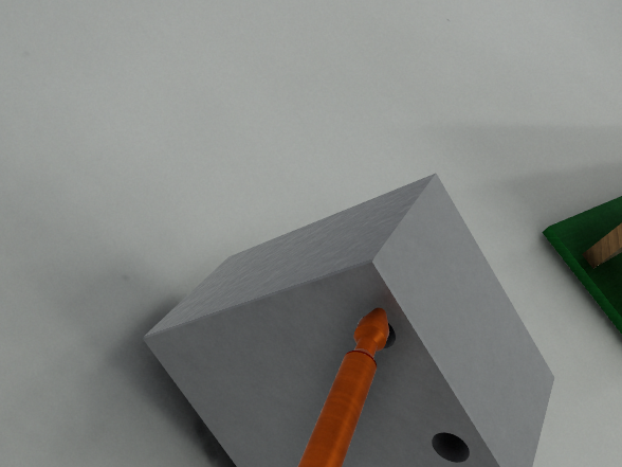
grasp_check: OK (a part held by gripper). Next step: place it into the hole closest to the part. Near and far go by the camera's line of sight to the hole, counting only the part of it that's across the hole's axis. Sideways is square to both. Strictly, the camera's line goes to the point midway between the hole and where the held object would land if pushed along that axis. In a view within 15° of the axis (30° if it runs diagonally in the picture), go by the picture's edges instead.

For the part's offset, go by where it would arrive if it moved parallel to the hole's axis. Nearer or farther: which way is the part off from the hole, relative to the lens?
Nearer
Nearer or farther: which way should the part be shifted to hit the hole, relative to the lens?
Farther
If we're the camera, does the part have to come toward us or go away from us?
away from us
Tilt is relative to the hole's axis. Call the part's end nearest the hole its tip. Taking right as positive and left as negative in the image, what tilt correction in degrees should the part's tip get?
8°
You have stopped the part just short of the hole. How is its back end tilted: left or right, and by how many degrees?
Right, 8°
